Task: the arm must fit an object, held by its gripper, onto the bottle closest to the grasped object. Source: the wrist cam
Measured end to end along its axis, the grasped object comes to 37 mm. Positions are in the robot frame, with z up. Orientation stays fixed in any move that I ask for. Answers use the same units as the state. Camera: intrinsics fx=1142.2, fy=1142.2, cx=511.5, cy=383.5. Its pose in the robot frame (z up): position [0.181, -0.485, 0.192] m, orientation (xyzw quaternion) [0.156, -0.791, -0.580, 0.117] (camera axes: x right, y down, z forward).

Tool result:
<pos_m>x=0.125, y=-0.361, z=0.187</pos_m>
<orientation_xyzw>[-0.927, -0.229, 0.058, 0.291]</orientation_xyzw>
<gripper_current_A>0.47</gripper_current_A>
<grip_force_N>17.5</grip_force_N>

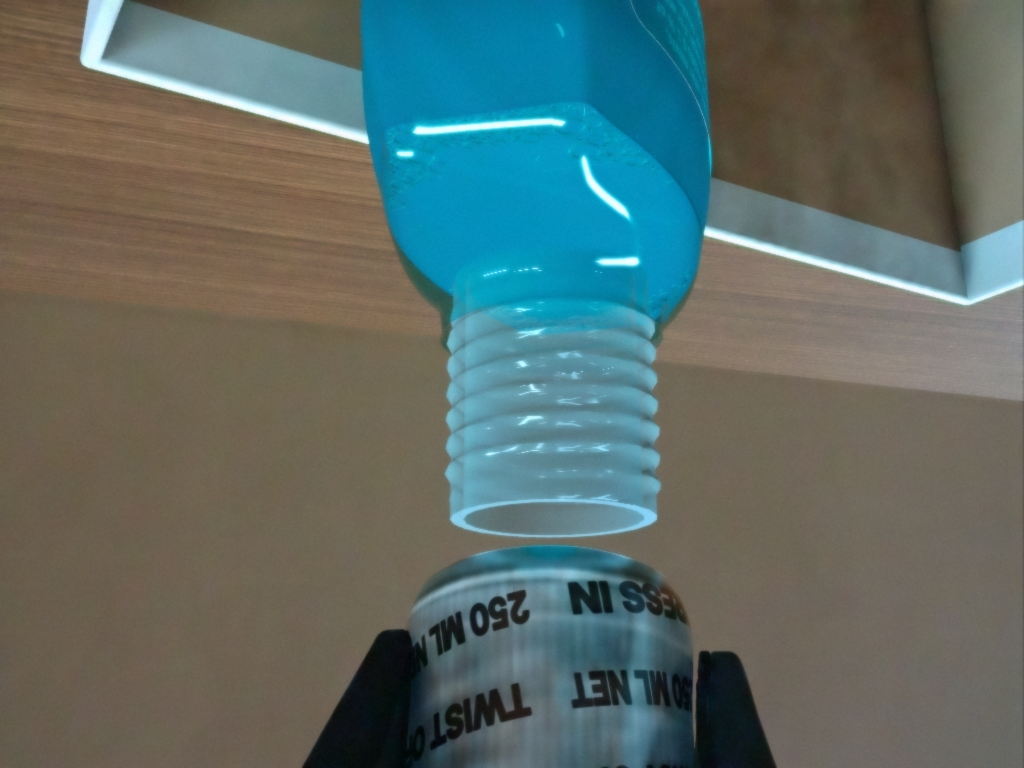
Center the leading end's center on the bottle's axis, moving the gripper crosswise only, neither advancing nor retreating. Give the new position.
x=0.127, y=-0.368, z=0.187
